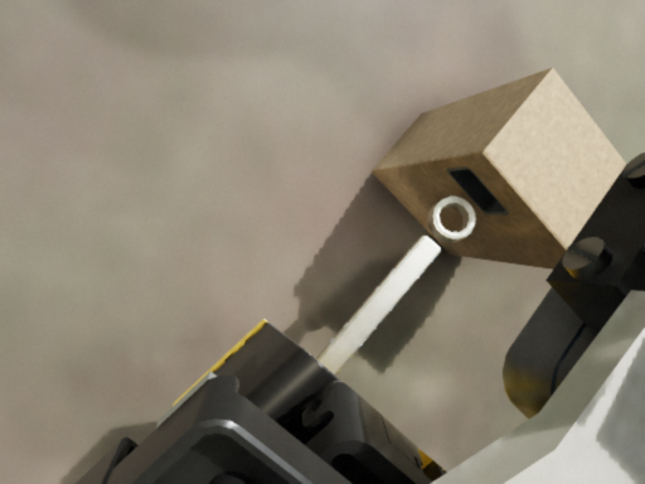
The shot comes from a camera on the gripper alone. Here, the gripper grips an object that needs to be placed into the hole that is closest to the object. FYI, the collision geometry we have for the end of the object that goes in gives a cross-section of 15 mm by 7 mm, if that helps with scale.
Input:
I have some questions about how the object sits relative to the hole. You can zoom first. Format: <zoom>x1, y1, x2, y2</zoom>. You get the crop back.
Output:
<zoom>340, 150, 520, 330</zoom>
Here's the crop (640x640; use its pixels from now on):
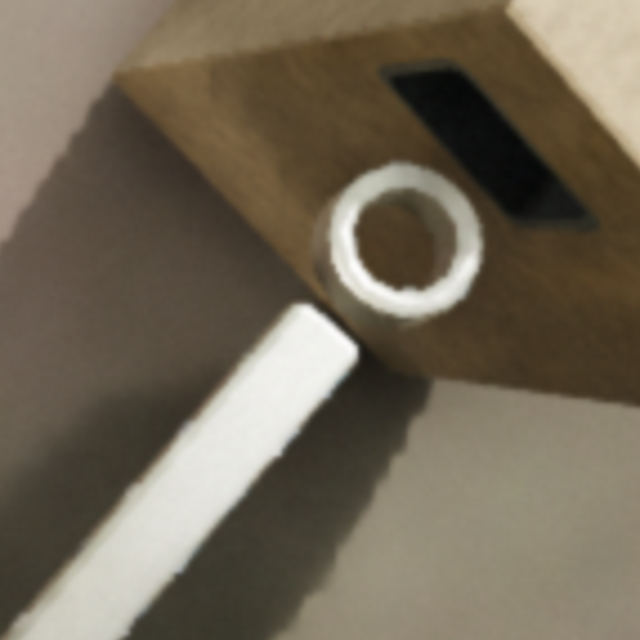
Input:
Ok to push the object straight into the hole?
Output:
Not yet. Roll the object 20° clockwise, as seen from its back end. Then slide it straight in.
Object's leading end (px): (444, 190)
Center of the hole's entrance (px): (487, 147)
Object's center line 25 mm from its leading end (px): (278, 384)
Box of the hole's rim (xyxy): [384, 67, 594, 220]
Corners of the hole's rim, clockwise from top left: (384, 76), (458, 67), (594, 220), (513, 220)
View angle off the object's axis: 68°
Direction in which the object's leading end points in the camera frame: [0.66, -0.73, 0.16]
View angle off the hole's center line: 66°
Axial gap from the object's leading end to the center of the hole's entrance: 5.9 mm
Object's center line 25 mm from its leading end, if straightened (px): (283, 387)
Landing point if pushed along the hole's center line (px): (481, 145)
